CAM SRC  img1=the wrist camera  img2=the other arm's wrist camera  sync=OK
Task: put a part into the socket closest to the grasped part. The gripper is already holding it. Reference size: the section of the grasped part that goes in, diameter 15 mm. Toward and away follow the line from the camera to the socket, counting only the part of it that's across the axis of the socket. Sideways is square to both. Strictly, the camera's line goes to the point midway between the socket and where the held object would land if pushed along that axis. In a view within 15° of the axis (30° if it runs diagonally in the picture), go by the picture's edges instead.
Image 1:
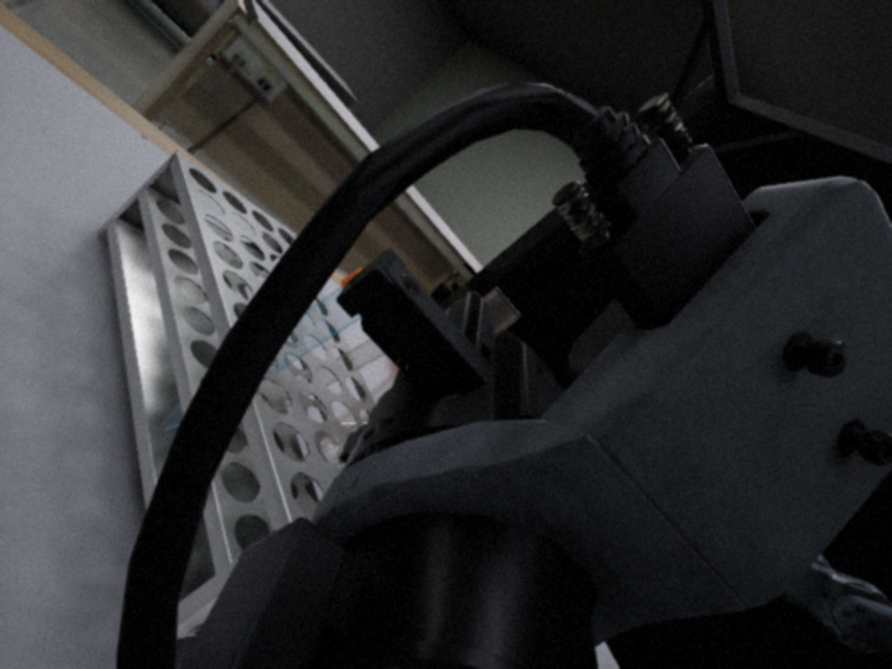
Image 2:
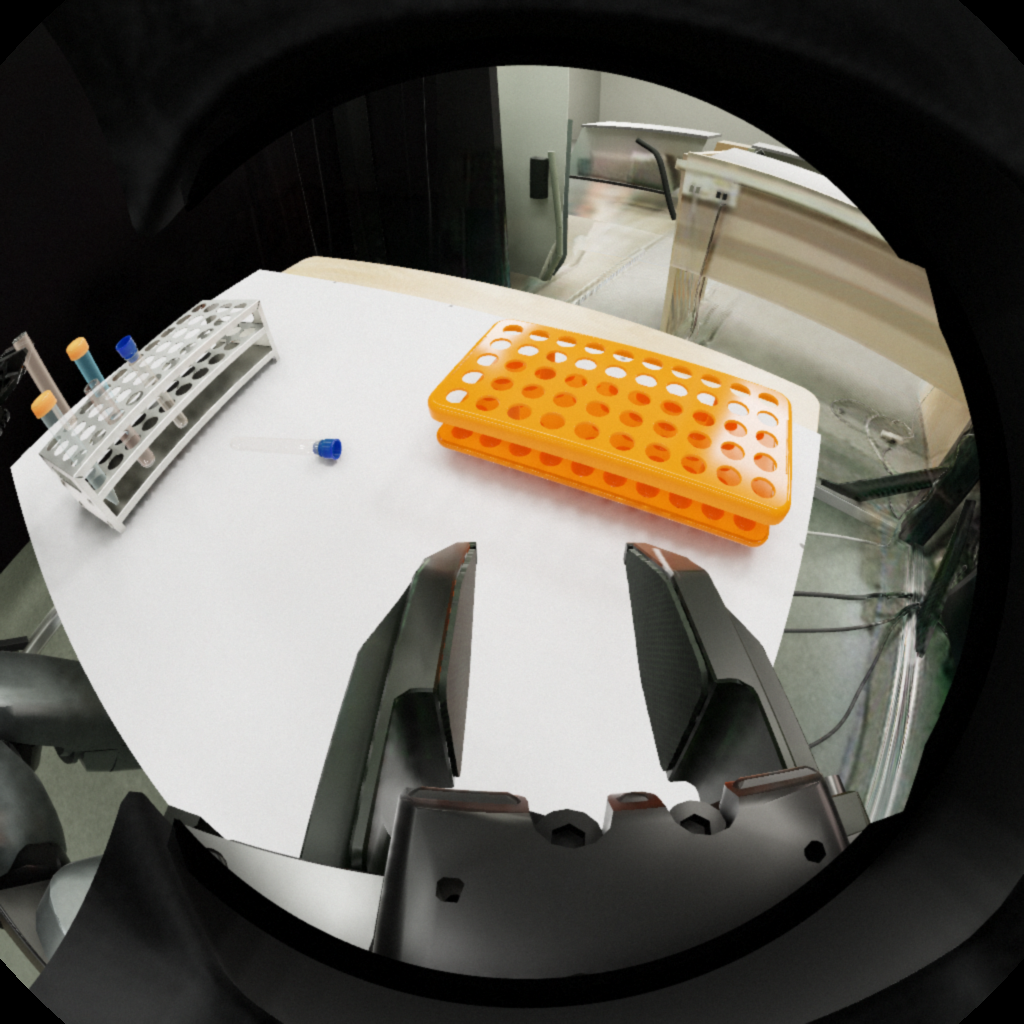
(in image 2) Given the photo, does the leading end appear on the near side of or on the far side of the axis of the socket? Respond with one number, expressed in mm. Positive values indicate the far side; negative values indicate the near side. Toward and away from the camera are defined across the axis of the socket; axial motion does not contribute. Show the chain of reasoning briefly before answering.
Image 2: leading end at (73, 427), socket at (78, 428)
Image 1: leading end at (328, 449), socket at (329, 448)
Let g be the gap along the axis, d the offset away from image 2's camera, and s the offset downward in image 2
s ≈ 3.3 mm
In image 2 it looks 3.8 mm out along the axis: 0.94 g + 0.35 d = 3.8
In image 1 it looks -0.6 mm out along the axis: 0.87 g - 0.39 d - 0.32 s = -0.6
Solving: g = 2.4 mm, d = 4.3 mm
=> +4.3

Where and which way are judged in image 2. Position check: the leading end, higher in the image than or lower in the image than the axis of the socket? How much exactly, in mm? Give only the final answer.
lower, 3.3 mm

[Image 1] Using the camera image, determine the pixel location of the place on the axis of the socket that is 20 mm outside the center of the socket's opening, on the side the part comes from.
(363, 423)

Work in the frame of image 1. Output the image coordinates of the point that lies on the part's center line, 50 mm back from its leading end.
(415, 378)

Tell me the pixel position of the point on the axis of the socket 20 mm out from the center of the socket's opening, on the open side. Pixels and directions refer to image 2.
(66, 412)

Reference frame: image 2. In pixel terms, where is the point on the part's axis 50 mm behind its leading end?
(45, 384)

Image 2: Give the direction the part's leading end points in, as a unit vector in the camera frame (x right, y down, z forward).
[0.02, 0.63, 0.78]

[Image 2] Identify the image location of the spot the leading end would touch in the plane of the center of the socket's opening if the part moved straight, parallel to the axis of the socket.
(74, 429)

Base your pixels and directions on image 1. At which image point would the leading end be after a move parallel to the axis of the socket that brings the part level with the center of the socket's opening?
(324, 452)

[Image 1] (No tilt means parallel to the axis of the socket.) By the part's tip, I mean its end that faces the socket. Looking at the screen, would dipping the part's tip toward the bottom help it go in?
No

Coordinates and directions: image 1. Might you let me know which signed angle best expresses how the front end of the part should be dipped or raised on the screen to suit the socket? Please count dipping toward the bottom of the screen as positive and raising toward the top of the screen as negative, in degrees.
-2°
